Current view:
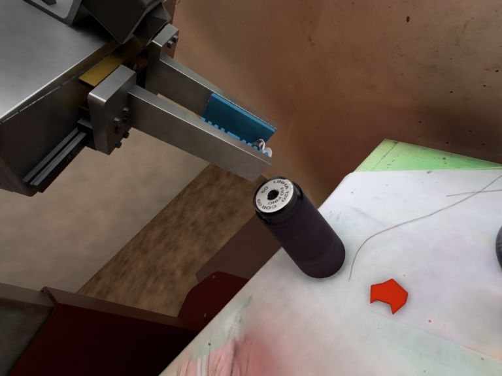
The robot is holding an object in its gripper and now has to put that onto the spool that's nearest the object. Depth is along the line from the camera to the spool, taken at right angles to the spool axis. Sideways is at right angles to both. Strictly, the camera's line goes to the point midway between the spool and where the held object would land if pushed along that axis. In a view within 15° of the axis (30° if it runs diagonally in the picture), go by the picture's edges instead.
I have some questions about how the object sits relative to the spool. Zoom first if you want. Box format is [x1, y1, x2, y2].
[210, 110, 320, 220]
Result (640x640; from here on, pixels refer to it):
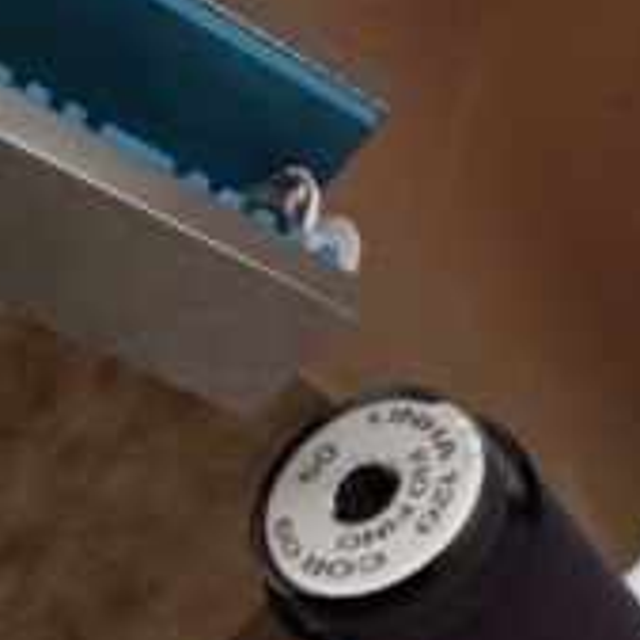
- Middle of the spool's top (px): (362,488)
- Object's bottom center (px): (295,289)
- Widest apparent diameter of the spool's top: 263 px
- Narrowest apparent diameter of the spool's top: 185 px
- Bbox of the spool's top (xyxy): [249, 385, 485, 604]
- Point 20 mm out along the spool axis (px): (280,388)
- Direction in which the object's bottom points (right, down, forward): [0.68, 0.53, 0.51]
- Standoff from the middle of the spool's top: 16.5 mm
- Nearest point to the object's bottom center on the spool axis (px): (296,406)
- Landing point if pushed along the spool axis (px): (356,372)
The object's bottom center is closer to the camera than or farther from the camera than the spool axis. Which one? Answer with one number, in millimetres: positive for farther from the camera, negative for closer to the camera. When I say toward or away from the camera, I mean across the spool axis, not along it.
18.0
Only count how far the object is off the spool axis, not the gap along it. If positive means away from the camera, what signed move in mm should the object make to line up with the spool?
-18.0 mm
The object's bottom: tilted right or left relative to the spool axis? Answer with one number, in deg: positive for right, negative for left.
10
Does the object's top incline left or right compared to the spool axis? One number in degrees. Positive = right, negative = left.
-10
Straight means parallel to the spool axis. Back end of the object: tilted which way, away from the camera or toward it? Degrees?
Away from the camera, 7°
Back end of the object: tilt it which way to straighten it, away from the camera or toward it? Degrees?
Toward the camera, 7°
